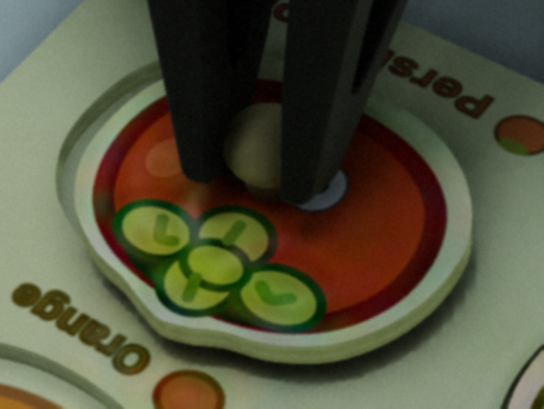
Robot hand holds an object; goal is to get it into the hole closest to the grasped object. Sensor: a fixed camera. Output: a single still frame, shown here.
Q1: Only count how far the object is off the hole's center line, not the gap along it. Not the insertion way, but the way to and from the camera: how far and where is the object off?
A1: 11.7 mm too close to the camera

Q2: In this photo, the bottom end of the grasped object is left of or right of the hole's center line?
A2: right

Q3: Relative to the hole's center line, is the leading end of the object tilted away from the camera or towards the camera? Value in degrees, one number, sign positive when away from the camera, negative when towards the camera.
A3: +0.6
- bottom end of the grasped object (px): (271, 216)
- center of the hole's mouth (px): (249, 178)
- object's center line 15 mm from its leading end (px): (265, 143)
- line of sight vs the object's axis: 38.9°
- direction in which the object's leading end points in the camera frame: [0.13, 0.69, 0.72]
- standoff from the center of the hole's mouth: 5.6 mm
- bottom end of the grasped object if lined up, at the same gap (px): (246, 152)
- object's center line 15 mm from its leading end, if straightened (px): (264, 142)
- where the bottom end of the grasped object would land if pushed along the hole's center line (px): (274, 242)
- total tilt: 0.7°
